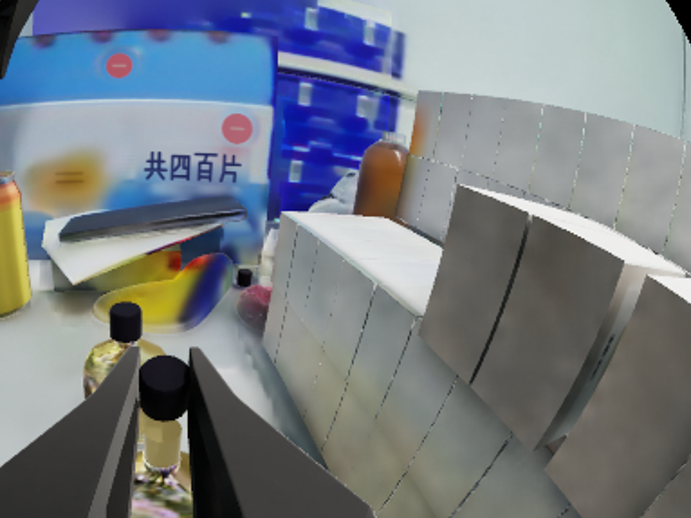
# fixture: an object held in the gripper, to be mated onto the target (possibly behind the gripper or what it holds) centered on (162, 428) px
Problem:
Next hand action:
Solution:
Tilt the object's rear end 12° farther from the camera, pivoting on its bottom. Move the object 6.2 mm closer to the camera. Then push it straight on.
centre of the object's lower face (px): [164, 401]
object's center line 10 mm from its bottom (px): [164, 381]
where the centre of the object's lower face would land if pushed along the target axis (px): [164, 414]
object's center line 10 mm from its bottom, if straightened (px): [164, 376]
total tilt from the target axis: 12°
